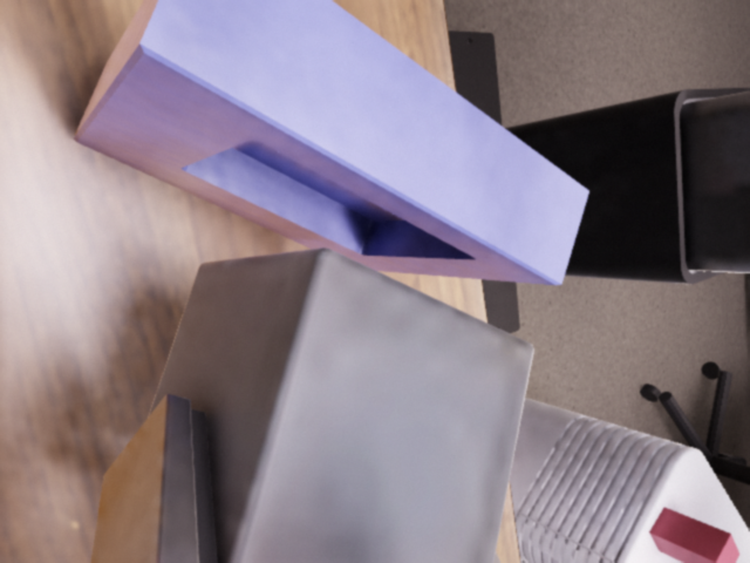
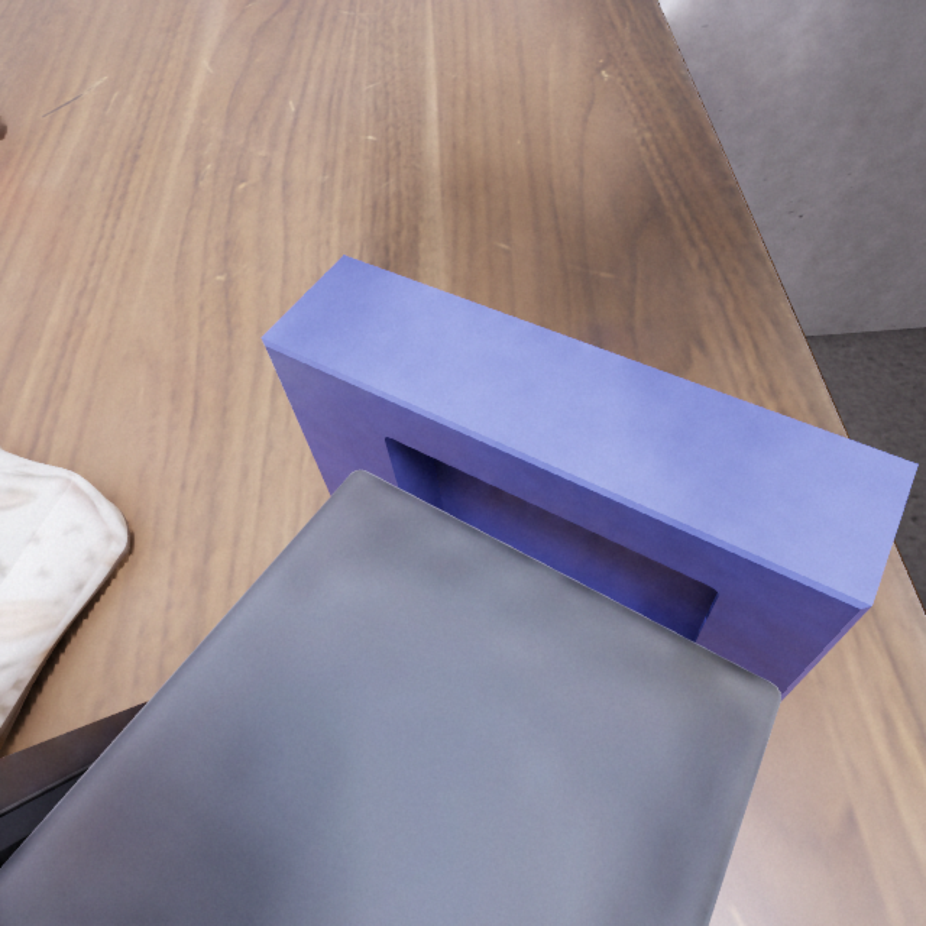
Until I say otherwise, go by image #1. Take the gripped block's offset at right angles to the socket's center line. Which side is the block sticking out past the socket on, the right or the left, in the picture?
right
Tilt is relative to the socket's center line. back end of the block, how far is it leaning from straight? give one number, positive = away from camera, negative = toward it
-5°
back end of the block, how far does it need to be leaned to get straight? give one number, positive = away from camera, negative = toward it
+5°
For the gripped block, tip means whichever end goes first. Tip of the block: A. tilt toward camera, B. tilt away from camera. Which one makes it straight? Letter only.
A
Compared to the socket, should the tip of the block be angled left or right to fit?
Right.
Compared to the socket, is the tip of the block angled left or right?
Left.
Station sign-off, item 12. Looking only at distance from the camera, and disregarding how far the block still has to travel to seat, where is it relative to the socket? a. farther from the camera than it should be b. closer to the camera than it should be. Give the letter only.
b
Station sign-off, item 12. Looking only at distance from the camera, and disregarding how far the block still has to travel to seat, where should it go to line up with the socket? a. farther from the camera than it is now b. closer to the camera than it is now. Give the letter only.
a
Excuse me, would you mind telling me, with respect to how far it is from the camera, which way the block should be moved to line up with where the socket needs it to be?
Farther from the camera
